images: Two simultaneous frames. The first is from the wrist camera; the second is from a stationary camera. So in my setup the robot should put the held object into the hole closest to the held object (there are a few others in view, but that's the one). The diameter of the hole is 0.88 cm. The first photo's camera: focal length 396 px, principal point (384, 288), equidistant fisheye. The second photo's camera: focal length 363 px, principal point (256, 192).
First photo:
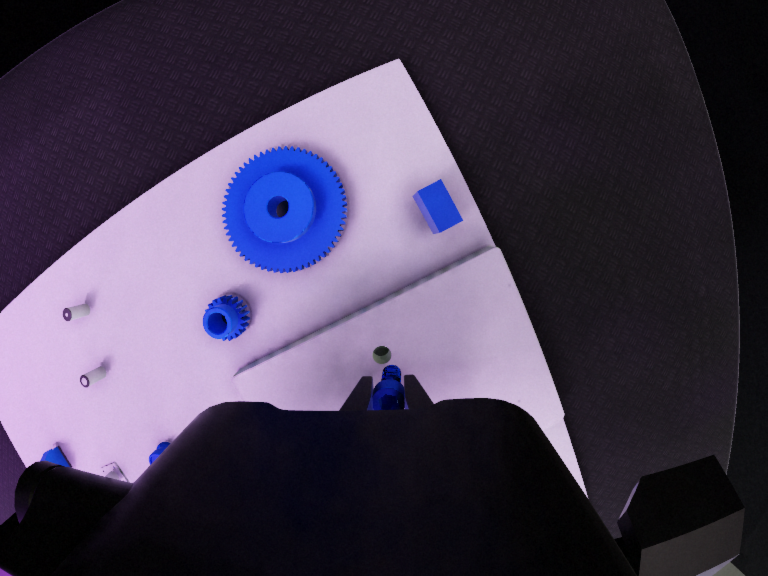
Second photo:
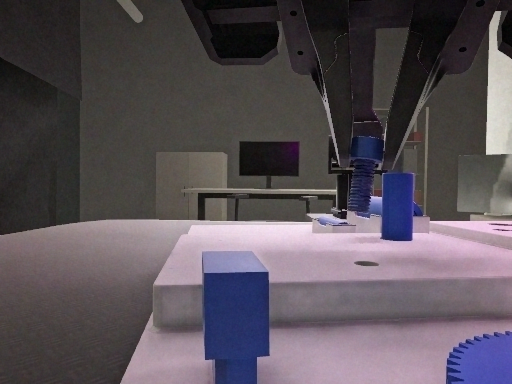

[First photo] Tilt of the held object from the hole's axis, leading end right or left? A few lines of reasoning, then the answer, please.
Leading end at (391, 372)
20 mm back along its center line: (389, 393)
If it were straight, that would be at (395, 388)
The difference has a component of 7.1 px left
At about 2.55 px/mm, that's 7.1 / 2.55 = 2.8 mm
Its tail end leans asin(2.8 / 20) = 8° that way, so its leading end points right
So: right

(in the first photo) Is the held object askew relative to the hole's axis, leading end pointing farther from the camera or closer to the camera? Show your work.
If it were straight, the held object would be seen about 19° from end-on
It's seen about 25° from end-on
Its tail end leans 25 - 19 = 6° farther from the camera, so its leading end points closer to the camera
So: closer

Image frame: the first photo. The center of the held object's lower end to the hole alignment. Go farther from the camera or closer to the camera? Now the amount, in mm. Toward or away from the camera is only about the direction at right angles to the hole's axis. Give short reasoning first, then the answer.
The first photo: leading end at (391, 372), hole at (381, 355)
The second photo: leading end at (358, 212), hole at (366, 263)
Let g be the gap along the axis, d the offset away from the first photo's camera, and s the offset to the right in the first photo
s ≈ 3.0 mm
In the first photo it looks 8.5 mm out along the axis: 0.28 g + 0.96 d - 0.03 s = 8.5
In the second photo it looks 19.2 mm out along the axis: 0.98 g + 0.2 d - 0.03 s = 19.2
Solving: g = 19.0 mm, d = 3.4 mm
So: closer, 3.4 mm
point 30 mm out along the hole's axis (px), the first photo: (385, 374)
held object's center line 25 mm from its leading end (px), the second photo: (367, 148)
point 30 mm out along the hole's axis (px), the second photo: (368, 183)
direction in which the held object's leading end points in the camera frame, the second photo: [-0.16, 0.99, -0.04]
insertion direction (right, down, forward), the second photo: [-0.01, 1.00, 0.02]
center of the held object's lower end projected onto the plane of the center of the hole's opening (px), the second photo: (357, 261)
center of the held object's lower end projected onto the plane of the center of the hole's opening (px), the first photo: (389, 360)
